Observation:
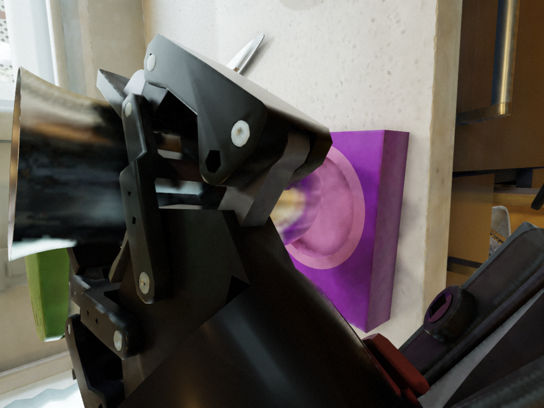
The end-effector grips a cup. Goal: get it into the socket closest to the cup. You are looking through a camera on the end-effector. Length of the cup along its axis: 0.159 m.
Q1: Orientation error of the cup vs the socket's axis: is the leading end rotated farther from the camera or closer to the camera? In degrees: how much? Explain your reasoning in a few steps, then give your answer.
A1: Leading end at [282, 194]
50 mm back along its center line: [230, 189]
If it were straight, that would be at [225, 200]
The difference has a component of 4.7 px closer to the camera
At about 0.71 px/mm, that's 4.7 / 0.71 = 6.6 mm
Its tail end leans asin(6.6 / 50) = 8° that way, so its leading end points farther from the camera
Final answer: Farther, 8°

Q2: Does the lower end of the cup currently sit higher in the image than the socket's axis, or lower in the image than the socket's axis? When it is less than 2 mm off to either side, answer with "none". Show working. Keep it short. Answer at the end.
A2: Leading end at [282, 194], socket at [308, 205]
Gap along the axis ≈ 21.7 mm
Pushed straight in, it lands at [302, 192]
Its miss has a component of 14.0 px up in the image
Scale that way ≈ 1.22 px/mm
Offset = 14.0 / 1.22 = 11.5 mm
Final answer: Higher

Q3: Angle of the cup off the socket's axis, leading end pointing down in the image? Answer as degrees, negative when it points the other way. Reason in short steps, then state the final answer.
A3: Leading end at [282, 194]
50 mm back along its center line: [230, 189]
If it were straight, that would be at [225, 200]
The difference has a component of 9.7 px up in the image
At about 1.49 px/mm, that's 9.7 / 1.49 = 6.5 mm
Its tail end leans asin(6.5 / 50) = 7° that way, so its leading end points down in the image
Final answer: +7

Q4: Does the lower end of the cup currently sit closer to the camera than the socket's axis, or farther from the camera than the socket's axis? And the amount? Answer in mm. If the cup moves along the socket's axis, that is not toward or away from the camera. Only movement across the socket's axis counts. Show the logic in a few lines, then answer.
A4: Leading end at [282, 194], socket at [308, 205]
Gap along the axis ≈ 21.7 mm
Pushed straight in, it lands at [302, 192]
Its miss has a component of 4.4 px farther from the camera
Scale that way ≈ 0.84 px/mm
Offset = 4.4 / 0.84 = 5.2 mm
Final answer: Farther, 5.2 mm

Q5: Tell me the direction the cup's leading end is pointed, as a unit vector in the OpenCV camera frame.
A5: [0.72, 0.04, 0.69]

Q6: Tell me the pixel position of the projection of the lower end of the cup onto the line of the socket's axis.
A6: [288, 208]
